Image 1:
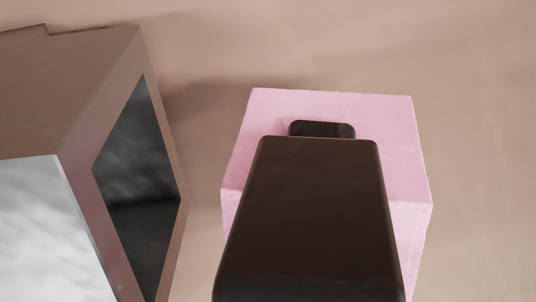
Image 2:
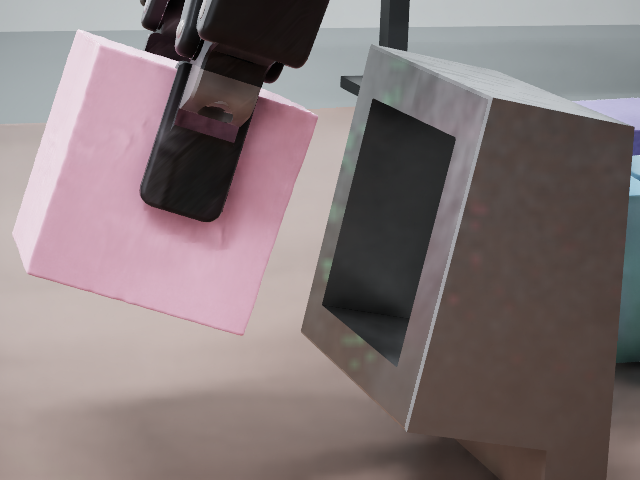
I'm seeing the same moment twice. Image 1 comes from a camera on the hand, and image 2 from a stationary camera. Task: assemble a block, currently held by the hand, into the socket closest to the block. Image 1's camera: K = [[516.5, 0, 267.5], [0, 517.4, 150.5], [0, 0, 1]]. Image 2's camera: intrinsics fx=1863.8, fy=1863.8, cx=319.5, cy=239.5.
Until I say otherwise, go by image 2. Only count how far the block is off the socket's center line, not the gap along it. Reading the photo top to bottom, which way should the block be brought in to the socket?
Toward the top

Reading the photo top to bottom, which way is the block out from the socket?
Toward the bottom

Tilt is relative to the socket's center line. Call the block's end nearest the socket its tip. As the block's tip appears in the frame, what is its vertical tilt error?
Tip tilted down

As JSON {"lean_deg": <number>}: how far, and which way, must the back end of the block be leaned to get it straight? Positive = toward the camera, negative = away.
{"lean_deg": 5.9}

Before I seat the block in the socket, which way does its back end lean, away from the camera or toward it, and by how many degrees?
Away from the camera, by 5.9 degrees.

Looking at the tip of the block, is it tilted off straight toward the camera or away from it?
Toward

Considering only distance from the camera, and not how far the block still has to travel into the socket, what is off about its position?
It is too far from the camera

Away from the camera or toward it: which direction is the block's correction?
Toward the camera.
